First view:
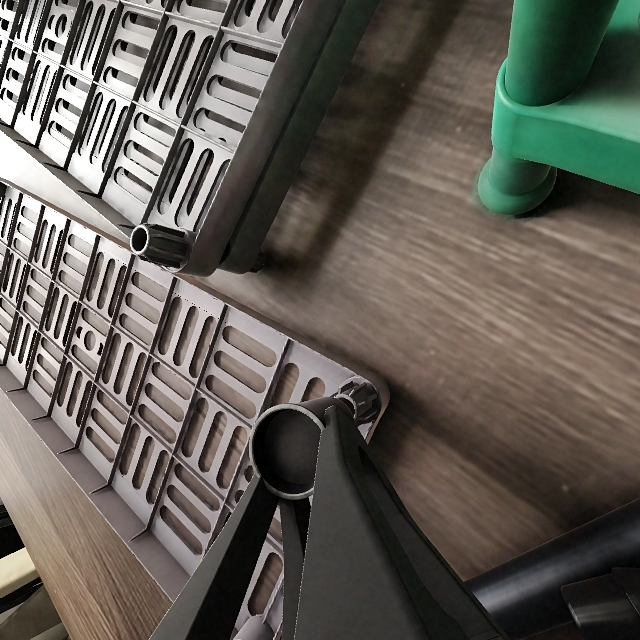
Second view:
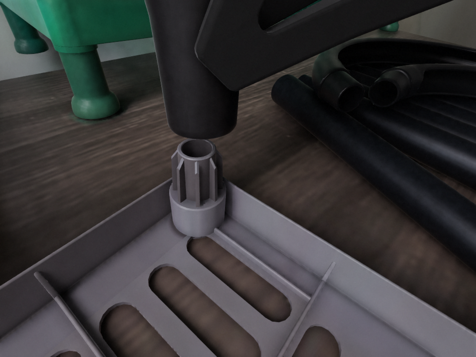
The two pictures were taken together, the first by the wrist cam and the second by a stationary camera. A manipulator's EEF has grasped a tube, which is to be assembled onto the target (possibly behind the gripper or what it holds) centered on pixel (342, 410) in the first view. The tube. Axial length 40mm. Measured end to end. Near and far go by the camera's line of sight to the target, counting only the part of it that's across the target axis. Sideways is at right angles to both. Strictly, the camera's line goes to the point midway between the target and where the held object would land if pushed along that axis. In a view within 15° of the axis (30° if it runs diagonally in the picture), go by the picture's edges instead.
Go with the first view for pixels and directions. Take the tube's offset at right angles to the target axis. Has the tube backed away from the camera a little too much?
Yes
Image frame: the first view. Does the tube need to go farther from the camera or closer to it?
Closer to the camera, by 3.2 mm.
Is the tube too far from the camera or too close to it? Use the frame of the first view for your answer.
Too far from the camera, by 3.2 mm.
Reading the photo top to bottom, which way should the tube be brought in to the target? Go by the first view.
Toward the top
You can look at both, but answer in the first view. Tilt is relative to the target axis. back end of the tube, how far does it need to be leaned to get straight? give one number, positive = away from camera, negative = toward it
+7.8°
